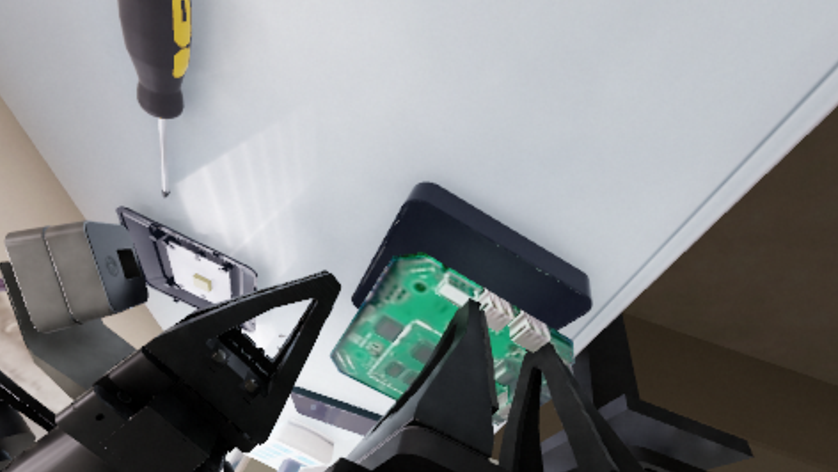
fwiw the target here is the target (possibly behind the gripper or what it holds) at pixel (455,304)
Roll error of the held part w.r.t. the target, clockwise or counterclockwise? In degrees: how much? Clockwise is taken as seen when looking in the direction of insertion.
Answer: 1.4° clockwise

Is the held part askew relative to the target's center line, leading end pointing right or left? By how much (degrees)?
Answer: 4.1° left

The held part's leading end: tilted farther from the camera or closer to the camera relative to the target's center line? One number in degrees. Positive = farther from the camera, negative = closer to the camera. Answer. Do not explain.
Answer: 10.6

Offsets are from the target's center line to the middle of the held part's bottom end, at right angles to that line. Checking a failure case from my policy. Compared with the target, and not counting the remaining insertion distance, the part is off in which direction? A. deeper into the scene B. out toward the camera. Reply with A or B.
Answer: A

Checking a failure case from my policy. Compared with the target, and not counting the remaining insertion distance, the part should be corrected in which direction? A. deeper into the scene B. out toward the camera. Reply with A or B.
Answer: B

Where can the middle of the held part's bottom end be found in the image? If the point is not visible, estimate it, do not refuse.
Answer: [442, 356]

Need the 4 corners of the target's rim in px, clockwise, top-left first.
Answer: [411, 194], [598, 304], [483, 374], [349, 304]

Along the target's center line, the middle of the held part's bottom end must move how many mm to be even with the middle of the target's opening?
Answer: 30.3 mm

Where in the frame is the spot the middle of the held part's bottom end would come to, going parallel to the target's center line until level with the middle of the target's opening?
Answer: [455, 312]

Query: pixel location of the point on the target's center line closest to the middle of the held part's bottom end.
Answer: [443, 349]
